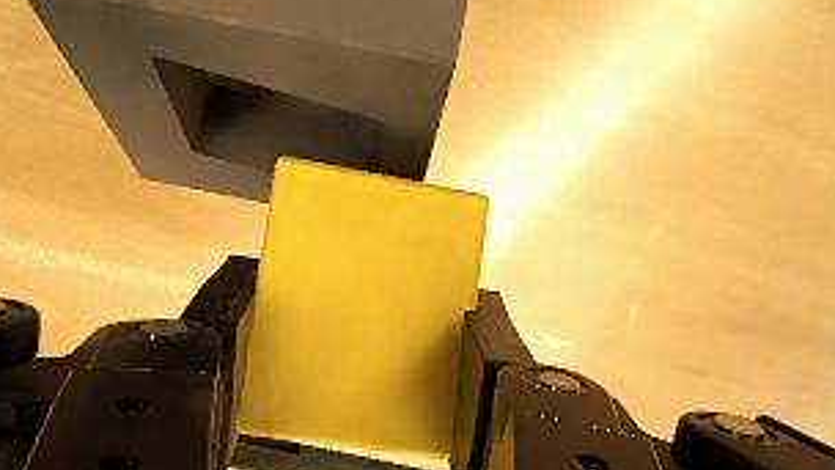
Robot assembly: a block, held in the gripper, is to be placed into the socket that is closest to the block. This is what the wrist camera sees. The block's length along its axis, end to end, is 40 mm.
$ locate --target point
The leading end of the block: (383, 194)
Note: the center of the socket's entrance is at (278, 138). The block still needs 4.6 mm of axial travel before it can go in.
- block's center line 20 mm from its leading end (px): (366, 314)
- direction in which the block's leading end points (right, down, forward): [0.15, -0.98, 0.15]
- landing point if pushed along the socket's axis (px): (388, 170)
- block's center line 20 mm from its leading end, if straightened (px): (360, 310)

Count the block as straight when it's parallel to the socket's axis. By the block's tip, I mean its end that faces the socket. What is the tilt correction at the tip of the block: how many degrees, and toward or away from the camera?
9° away from the camera

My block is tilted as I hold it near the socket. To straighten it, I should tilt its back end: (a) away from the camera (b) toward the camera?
b

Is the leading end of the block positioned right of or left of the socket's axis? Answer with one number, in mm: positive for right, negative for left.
19

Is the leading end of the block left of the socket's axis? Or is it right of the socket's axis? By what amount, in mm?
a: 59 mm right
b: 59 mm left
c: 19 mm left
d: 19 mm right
d

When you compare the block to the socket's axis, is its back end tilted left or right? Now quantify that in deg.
right, 4°

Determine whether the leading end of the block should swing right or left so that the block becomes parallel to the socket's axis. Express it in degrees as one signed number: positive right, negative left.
4
